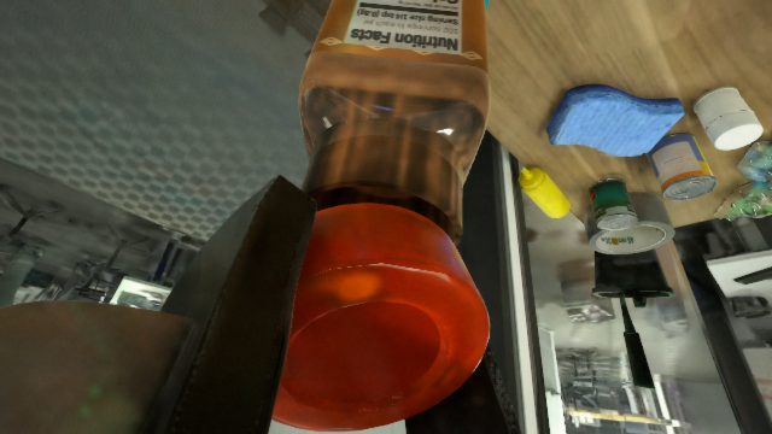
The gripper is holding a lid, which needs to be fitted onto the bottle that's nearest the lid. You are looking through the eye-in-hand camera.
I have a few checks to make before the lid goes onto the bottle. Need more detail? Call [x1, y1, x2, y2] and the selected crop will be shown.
[180, 64, 550, 434]
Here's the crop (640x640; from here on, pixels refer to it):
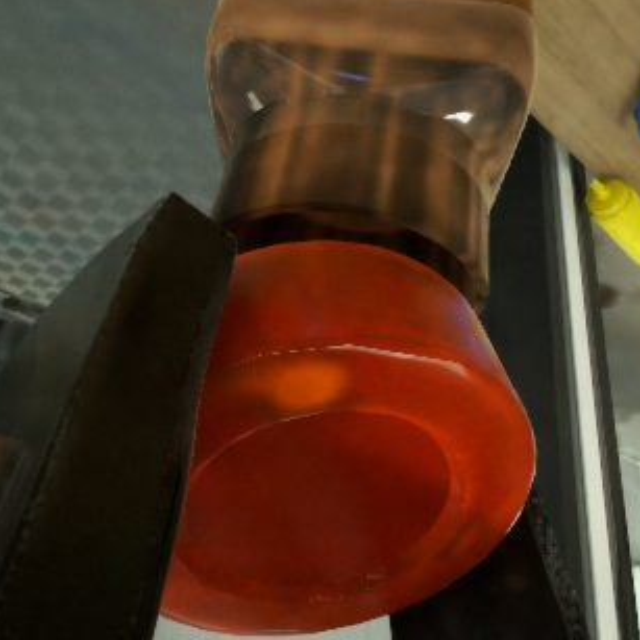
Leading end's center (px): [310, 403]
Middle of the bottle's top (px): [339, 290]
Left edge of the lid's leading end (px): [108, 406]
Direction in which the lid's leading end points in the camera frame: [-0.17, -0.51, 0.84]
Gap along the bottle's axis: 15 mm
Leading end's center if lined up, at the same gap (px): [323, 400]
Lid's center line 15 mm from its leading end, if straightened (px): [287, 543]

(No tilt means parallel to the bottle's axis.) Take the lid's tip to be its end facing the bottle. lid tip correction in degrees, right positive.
13

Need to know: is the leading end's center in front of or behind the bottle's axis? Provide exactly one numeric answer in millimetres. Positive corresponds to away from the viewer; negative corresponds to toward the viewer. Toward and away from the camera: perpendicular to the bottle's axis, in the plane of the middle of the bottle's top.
2

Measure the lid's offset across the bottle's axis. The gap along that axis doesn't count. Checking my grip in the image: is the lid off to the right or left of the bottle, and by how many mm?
Left, 1 mm

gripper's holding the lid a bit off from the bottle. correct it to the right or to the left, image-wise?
to the right

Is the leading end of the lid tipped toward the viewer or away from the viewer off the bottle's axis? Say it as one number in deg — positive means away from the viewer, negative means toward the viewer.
30
